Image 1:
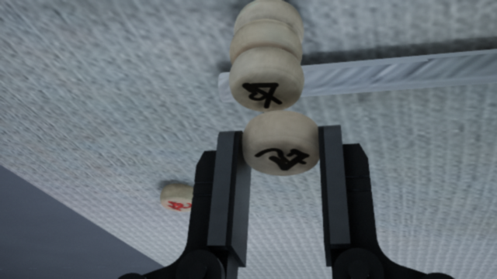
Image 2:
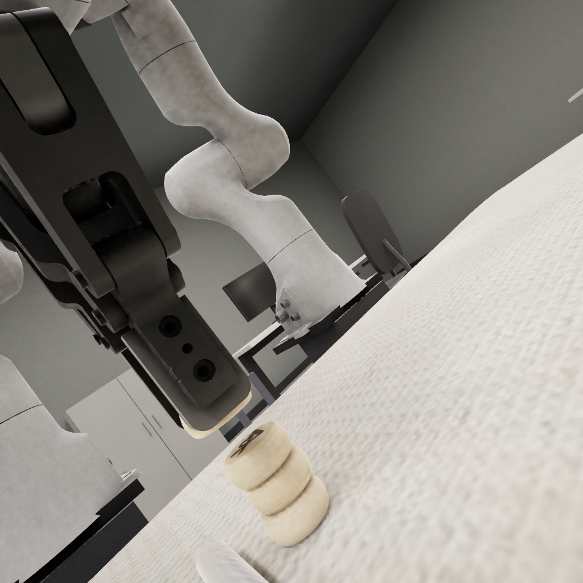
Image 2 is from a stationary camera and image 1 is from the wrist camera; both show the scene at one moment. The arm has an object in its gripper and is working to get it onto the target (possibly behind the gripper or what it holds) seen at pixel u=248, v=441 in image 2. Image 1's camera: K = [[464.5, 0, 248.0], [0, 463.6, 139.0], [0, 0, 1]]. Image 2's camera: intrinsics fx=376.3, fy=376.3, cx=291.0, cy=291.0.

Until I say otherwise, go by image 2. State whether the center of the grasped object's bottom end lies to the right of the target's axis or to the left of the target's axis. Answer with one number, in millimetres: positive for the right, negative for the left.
-1.4
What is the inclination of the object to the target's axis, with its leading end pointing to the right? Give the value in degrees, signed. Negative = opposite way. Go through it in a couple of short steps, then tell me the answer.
Leading end at (225, 417)
10 mm back along its center line: (208, 394)
If it were straight, that would be at (208, 394)
The difference has a component of 0.6 px to the right
At about 3.05 px/mm, that's 0.6 / 3.05 = 0.2 mm
Its back end leans asin(0.2 / 10) = 1° that way, so its leading end points to the left
=> -1
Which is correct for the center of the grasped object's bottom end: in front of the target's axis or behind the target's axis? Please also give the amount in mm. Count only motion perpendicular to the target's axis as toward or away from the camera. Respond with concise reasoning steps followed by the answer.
Image 2: leading end at (225, 417), target at (248, 441)
Image 1: leading end at (281, 129), target at (265, 94)
Let g be the gap along the axis, d the offset away from image 2's camera, and s the offset to the right in image 2
s ≈ -1.4 mm
In image 2 it looks 11.1 mm out along the axis: 0.98 g + 0.21 d = 11.1
In image 1 it looks 5.8 mm across the axis (right is positive): -1.0 d + 0.02 s = 5.8
Solving: g = 12.6 mm, d = -5.8 mm
=> 5.8 mm in front
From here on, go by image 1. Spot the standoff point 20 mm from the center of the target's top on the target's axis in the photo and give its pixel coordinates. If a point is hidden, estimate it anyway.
(262, 146)
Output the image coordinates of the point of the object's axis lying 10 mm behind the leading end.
(281, 156)
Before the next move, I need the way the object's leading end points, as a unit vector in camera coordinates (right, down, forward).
[0.05, -0.85, 0.53]
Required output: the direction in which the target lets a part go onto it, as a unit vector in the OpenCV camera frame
[0.06, -0.86, 0.51]
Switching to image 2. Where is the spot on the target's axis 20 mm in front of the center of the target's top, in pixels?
(215, 396)
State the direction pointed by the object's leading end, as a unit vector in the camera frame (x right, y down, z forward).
[0.59, 0.81, -0.02]
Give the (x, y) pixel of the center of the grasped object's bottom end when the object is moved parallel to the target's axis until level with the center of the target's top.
(247, 446)
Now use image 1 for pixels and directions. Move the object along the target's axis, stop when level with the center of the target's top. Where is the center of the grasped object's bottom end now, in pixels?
(282, 97)
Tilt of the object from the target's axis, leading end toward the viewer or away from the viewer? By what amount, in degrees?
1 degree away
